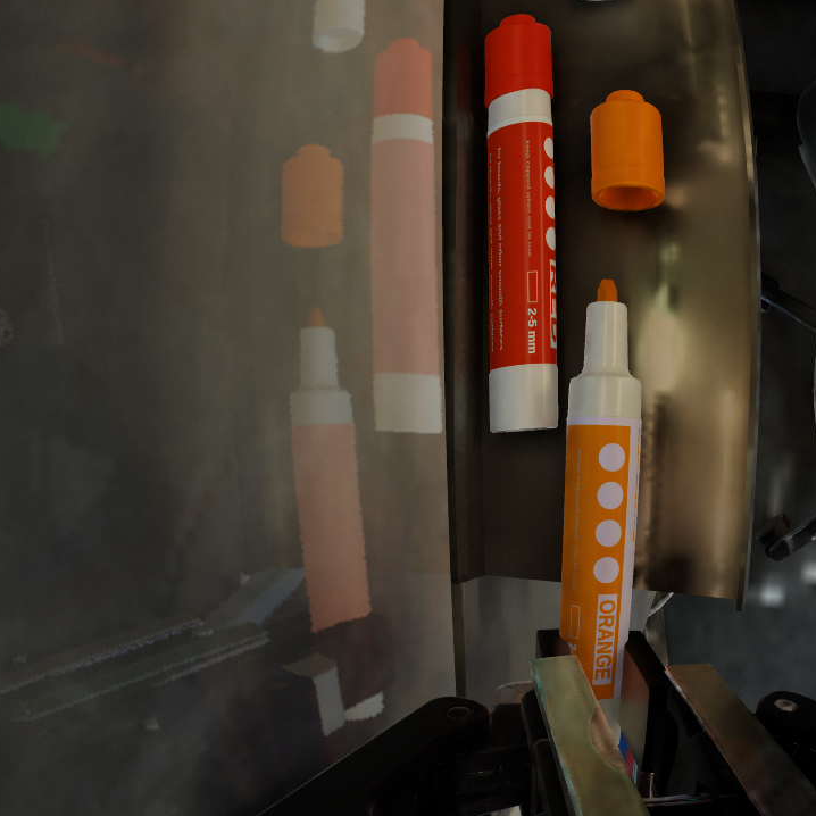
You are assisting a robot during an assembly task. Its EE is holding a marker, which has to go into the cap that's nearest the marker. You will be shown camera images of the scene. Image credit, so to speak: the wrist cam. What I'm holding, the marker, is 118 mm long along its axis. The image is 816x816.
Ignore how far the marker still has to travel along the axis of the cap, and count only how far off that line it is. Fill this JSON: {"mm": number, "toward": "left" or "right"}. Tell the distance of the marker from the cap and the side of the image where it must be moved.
{"mm": 5.7, "toward": "right"}

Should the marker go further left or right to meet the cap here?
right

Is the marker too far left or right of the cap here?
left

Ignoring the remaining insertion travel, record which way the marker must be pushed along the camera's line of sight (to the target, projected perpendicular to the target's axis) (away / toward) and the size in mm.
Away, 3.1 mm

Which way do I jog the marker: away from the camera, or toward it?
away

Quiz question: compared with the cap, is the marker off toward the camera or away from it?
Toward it
